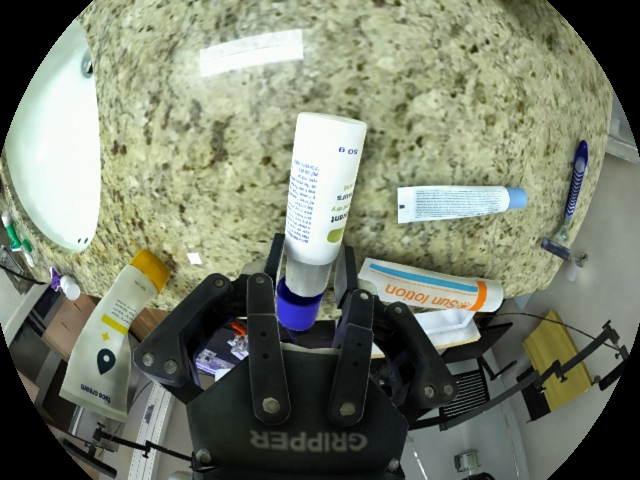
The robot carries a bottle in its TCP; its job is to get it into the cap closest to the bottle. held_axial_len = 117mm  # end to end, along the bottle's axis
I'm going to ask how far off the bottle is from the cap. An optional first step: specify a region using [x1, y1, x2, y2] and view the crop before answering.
[200, 120, 430, 350]
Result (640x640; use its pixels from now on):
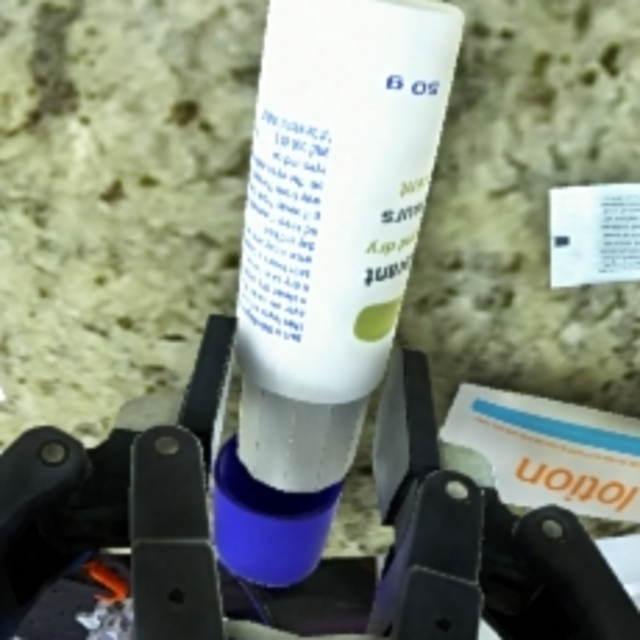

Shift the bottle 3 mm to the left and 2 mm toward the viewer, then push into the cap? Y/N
Yes. It's already straight, so go ahead.

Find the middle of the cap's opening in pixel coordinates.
[280, 469]

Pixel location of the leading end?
[295, 447]

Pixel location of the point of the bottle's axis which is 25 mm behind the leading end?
[306, 378]

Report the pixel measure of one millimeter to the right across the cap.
3.6

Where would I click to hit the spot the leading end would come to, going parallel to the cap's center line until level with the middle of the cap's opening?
[292, 465]

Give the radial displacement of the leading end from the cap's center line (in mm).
4
